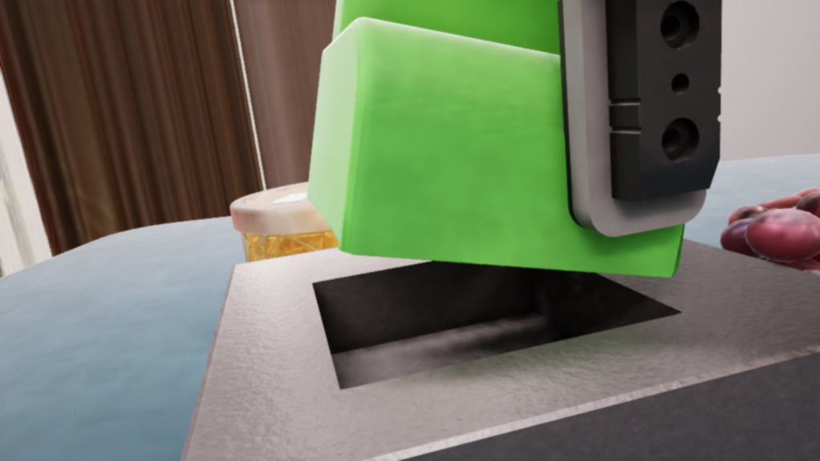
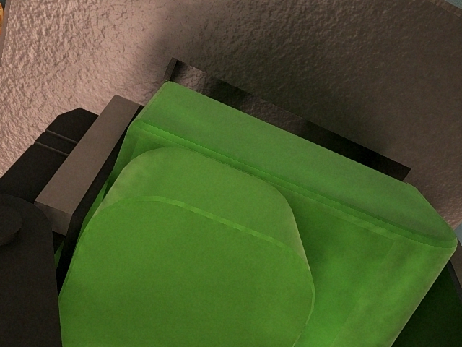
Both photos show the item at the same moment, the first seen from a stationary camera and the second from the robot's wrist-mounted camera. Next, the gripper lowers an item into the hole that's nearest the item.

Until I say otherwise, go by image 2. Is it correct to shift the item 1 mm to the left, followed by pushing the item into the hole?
Not yet. Swing the item's back end 5° to the left and 14° further from the camera, pivoting on its leading end. Then make that move, and push it straight in.
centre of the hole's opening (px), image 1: [462, 295]
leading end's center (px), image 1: [460, 231]
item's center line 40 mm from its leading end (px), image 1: [488, 45]
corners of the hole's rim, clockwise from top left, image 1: [311, 282], [529, 243], [683, 312], [340, 390]
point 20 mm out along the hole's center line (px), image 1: [454, 209]
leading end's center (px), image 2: [238, 246]
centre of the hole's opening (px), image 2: [240, 209]
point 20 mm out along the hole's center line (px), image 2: [232, 260]
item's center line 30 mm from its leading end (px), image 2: [241, 323]
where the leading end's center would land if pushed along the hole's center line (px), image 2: [244, 209]
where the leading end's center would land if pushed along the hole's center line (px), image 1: [466, 295]
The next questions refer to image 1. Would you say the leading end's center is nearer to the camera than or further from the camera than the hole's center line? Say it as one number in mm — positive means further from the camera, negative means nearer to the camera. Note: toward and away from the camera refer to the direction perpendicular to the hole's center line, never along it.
-1
